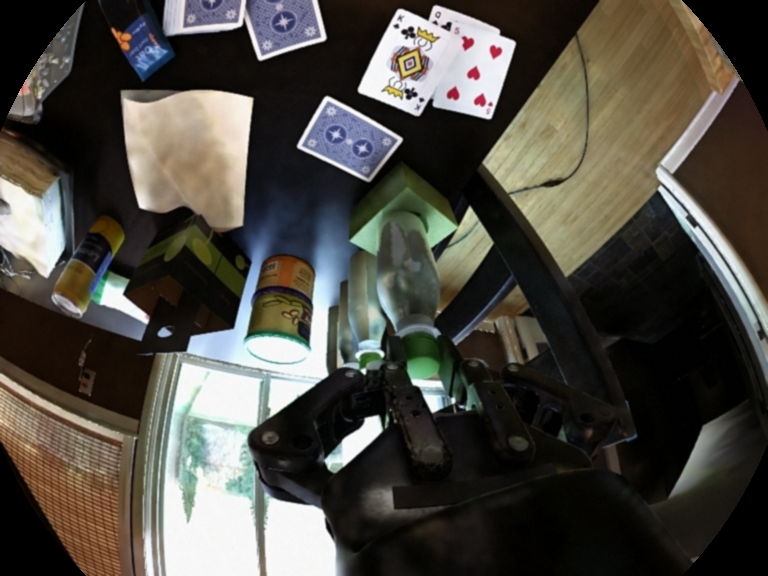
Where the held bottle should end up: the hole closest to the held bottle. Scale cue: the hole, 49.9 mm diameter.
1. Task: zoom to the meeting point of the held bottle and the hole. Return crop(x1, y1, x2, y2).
crop(290, 130, 590, 430)
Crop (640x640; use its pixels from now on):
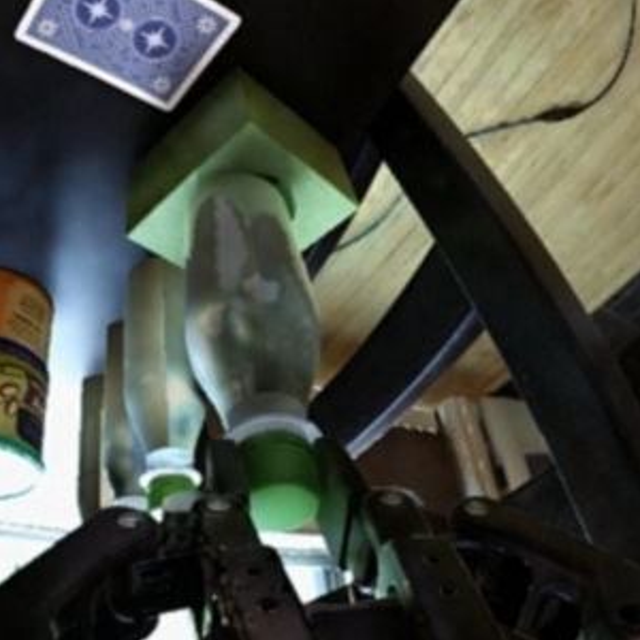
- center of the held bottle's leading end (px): (236, 220)
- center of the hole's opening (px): (245, 212)
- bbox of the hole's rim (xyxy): [194, 172, 296, 249]
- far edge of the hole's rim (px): (251, 248)
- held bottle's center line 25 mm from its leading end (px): (240, 246)
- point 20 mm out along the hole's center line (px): (250, 240)
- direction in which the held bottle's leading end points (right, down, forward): [-0.02, -0.62, 0.78]
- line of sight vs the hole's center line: 42 degrees
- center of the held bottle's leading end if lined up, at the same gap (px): (247, 223)
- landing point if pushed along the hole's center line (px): (234, 210)
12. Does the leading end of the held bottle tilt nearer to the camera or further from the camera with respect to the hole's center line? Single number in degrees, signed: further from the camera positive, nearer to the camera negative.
14
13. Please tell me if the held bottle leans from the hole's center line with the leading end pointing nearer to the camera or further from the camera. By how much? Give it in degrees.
further, 14 degrees
